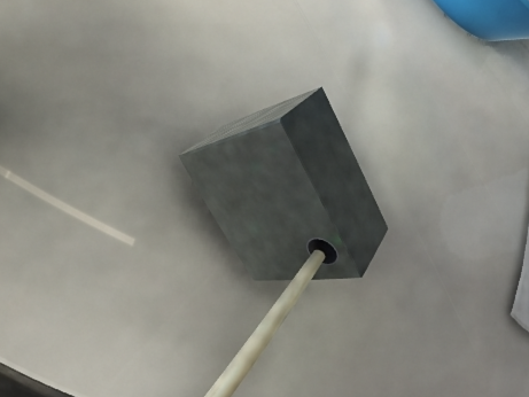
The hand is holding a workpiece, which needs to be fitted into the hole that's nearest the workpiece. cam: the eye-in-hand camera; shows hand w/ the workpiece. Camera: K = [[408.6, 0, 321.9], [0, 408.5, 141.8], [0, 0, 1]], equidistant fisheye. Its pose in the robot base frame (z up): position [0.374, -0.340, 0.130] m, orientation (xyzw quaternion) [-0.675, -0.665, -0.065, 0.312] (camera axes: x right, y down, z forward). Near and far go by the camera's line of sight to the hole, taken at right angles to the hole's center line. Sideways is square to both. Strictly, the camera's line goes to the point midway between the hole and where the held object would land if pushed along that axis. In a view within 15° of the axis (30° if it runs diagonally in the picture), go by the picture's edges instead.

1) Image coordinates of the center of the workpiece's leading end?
(320, 252)
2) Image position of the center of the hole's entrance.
(322, 251)
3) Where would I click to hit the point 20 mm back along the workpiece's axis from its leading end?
(280, 310)
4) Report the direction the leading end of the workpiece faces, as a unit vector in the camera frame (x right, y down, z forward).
[0.49, -0.57, 0.66]
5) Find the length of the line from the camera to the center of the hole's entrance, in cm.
11.2 cm
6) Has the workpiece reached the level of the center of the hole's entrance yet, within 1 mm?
yes
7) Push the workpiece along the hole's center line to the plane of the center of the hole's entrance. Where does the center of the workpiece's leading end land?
(321, 251)
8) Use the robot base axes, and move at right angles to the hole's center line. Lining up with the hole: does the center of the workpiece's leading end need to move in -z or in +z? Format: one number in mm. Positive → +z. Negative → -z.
0.0
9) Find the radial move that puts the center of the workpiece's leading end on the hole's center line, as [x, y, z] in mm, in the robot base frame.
[0.1, 0.1, 0.0]
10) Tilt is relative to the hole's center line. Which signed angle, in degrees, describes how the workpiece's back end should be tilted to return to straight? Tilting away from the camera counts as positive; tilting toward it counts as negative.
-11°
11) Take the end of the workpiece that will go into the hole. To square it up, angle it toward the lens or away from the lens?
Away from the lens
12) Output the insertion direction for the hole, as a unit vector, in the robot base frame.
[-0.62, 0.74, -0.26]
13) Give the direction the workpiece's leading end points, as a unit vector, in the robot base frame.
[-0.70, 0.71, -0.08]
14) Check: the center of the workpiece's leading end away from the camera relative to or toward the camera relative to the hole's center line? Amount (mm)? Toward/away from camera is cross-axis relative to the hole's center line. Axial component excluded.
0.0 mm
